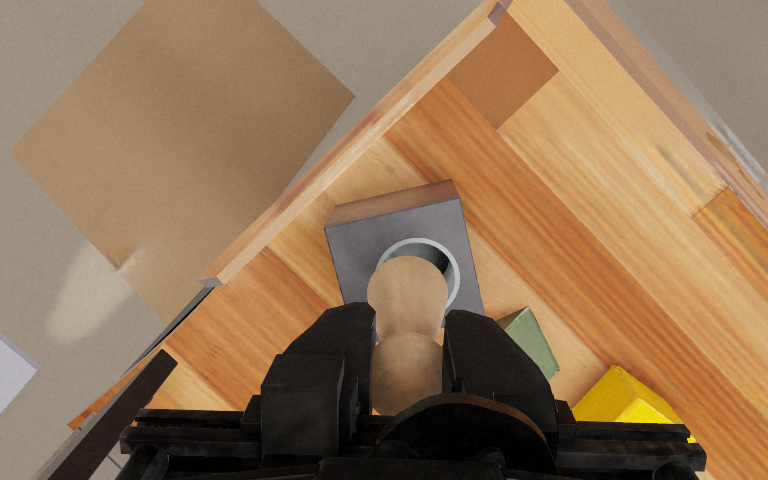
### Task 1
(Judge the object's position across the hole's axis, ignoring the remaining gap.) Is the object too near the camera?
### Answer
Yes
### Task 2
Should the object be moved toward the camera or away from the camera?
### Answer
away from the camera
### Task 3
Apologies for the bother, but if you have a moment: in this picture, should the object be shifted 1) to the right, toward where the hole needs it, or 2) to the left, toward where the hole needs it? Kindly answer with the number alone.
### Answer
1
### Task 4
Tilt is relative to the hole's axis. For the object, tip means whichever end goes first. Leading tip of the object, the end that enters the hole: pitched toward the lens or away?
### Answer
Toward the lens
